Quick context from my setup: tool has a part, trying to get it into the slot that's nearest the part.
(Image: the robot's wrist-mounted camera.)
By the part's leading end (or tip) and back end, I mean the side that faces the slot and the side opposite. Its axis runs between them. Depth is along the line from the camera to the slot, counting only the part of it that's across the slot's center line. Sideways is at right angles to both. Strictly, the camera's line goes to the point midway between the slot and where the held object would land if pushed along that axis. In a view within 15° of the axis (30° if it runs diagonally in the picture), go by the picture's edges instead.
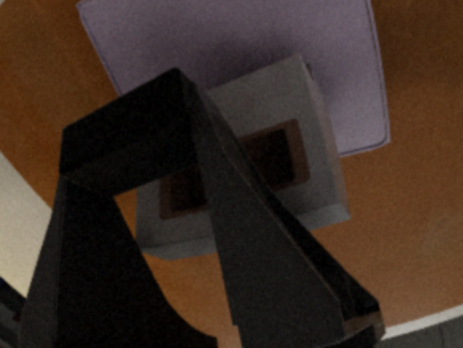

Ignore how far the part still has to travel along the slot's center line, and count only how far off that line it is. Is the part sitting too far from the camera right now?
Yes
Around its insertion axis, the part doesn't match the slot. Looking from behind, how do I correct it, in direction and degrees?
Clockwise by 5°
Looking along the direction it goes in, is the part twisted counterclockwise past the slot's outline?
Yes.
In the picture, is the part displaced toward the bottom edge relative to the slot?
Yes
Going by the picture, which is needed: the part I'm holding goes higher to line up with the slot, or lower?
higher
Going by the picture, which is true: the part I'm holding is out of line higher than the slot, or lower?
lower
